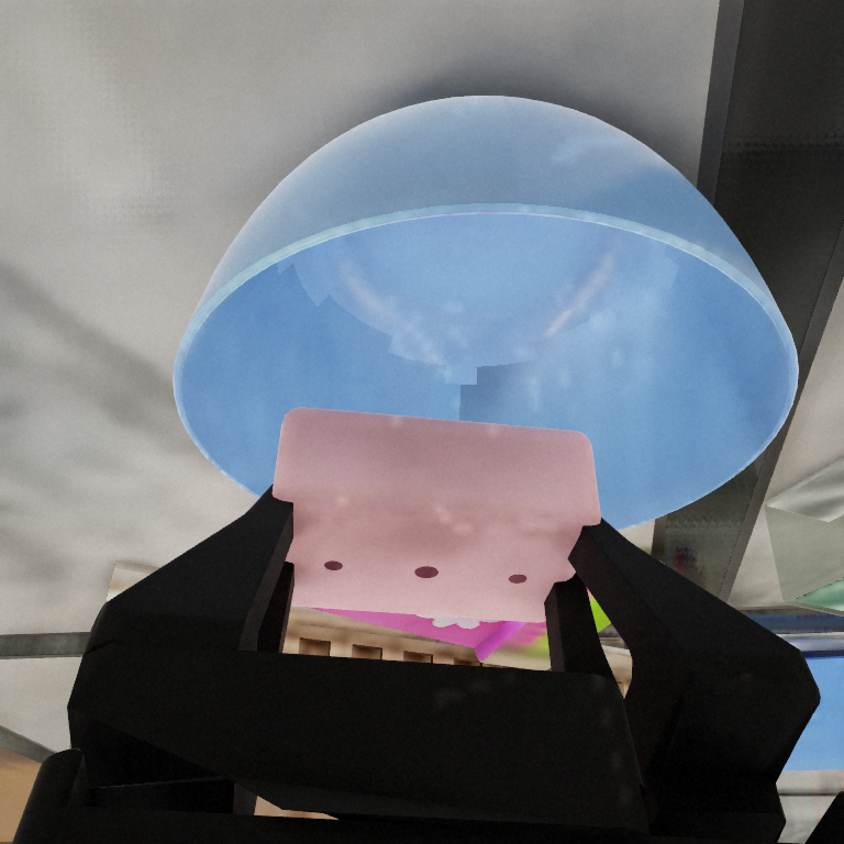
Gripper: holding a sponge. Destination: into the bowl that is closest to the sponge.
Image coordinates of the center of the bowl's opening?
(479, 426)
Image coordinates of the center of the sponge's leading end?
(427, 473)
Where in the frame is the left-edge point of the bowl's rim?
(189, 426)
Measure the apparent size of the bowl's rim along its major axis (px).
604 px
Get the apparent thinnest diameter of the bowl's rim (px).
331 px
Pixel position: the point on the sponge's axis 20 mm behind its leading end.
(426, 553)
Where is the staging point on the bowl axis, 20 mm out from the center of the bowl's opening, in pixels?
(480, 498)
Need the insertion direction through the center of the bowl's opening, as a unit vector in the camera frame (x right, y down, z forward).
[0.02, -0.85, 0.53]
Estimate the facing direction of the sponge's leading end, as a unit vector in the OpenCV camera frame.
[0.01, -0.79, 0.62]
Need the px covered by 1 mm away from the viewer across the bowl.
2.1
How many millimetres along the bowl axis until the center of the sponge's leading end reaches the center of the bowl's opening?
21.6 mm
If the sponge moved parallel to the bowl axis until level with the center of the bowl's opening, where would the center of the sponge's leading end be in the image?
(429, 392)
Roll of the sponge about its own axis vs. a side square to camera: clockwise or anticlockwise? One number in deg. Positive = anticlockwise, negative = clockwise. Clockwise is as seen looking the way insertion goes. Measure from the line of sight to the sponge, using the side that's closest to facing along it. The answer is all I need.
-7
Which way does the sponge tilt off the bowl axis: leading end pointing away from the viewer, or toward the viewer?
Away
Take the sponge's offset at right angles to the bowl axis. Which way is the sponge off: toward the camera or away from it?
Toward the camera, 14.8 mm.
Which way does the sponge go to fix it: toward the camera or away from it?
Away from the camera, 14.8 mm.
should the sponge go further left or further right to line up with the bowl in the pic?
further right
